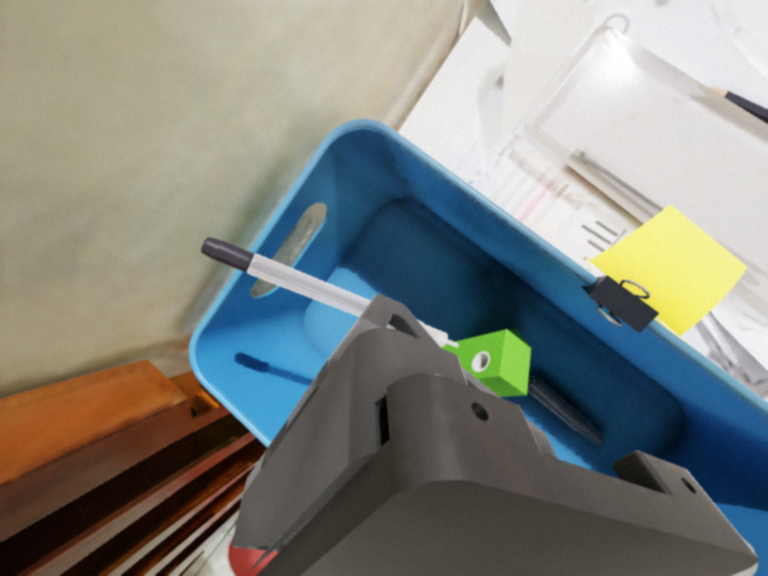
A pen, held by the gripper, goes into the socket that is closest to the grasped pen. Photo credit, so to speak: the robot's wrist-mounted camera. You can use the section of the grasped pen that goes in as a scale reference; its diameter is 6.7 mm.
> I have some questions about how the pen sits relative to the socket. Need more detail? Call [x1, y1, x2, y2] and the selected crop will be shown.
[410, 300, 510, 400]
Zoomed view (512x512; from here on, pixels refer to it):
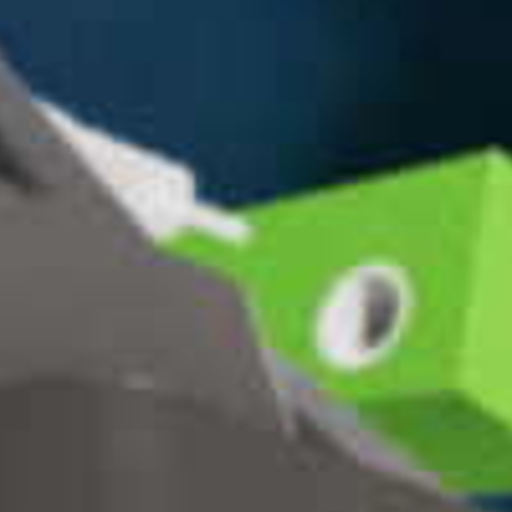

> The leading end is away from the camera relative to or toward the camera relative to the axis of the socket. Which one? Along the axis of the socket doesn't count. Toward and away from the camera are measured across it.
toward
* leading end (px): (246,234)
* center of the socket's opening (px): (361,315)
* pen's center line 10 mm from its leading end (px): (160,199)
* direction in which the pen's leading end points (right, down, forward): [0.86, 0.37, 0.35]
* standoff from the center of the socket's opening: 18 mm
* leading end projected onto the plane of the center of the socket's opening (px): (376,326)
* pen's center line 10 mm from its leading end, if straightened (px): (170,180)
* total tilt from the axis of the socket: 11°
